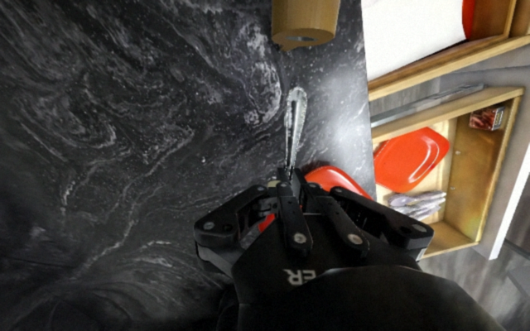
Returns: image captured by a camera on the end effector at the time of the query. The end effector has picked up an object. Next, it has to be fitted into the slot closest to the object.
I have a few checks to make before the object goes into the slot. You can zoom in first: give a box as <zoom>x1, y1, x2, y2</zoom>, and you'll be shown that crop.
<zoom>220, 0, 420, 200</zoom>
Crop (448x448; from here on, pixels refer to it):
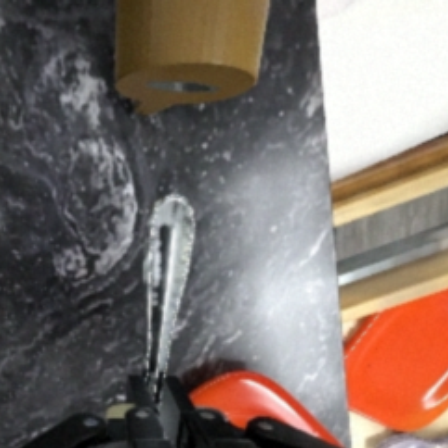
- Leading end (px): [174, 193]
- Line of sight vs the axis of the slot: 77°
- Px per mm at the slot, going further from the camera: 0.9
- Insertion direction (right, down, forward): [0.02, -0.91, -0.41]
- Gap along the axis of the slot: 32.5 mm
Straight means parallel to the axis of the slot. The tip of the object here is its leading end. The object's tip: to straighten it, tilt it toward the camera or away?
Toward, by 4°.
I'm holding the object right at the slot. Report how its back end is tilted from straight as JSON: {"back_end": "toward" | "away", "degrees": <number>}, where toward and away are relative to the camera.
{"back_end": "toward", "degrees": 4}
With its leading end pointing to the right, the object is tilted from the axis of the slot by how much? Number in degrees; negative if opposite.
1
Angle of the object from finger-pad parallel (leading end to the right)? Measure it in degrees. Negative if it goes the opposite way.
0
